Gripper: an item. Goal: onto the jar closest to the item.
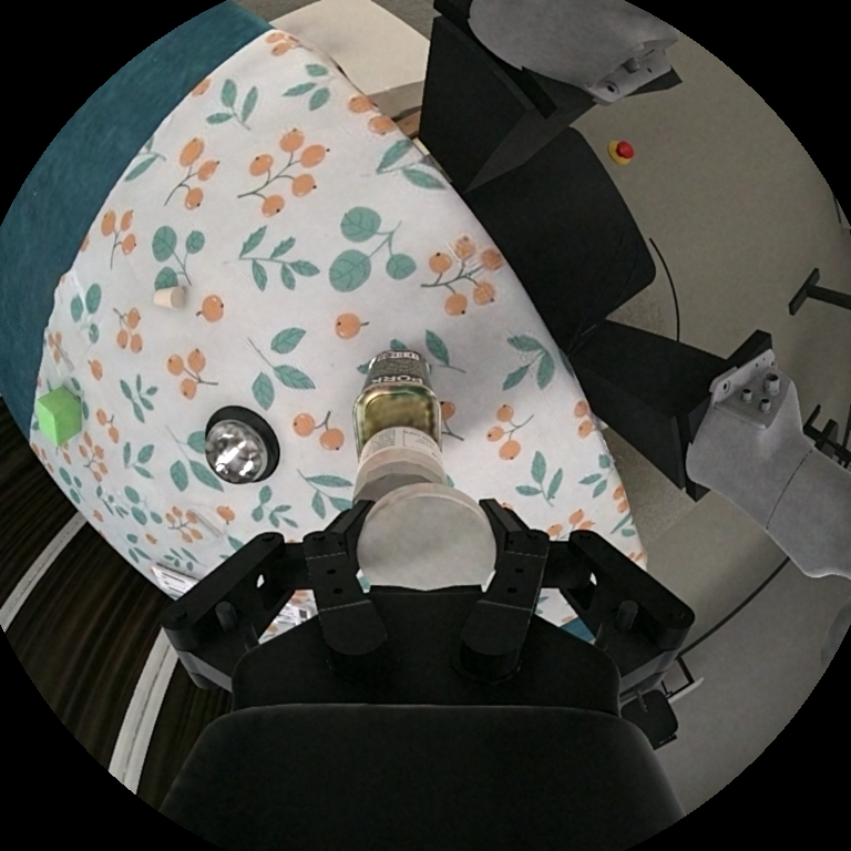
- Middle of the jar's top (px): x=401, y=515
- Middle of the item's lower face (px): x=426, y=543
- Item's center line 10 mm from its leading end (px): x=426, y=555
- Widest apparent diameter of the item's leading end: 130 px
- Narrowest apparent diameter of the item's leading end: 109 px
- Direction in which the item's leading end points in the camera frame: [0.01, -0.17, 0.99]
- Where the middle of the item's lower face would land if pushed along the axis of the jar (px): x=423, y=510

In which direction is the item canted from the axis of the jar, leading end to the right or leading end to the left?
Right

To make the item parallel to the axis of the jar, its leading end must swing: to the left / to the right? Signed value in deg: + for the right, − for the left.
-4

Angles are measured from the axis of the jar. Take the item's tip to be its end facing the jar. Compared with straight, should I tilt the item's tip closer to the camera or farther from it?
Closer to the camera.

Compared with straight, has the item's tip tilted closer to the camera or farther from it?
Farther from the camera.

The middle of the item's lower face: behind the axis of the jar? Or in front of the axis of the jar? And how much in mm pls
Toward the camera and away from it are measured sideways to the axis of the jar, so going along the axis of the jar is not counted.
In front, 2 mm
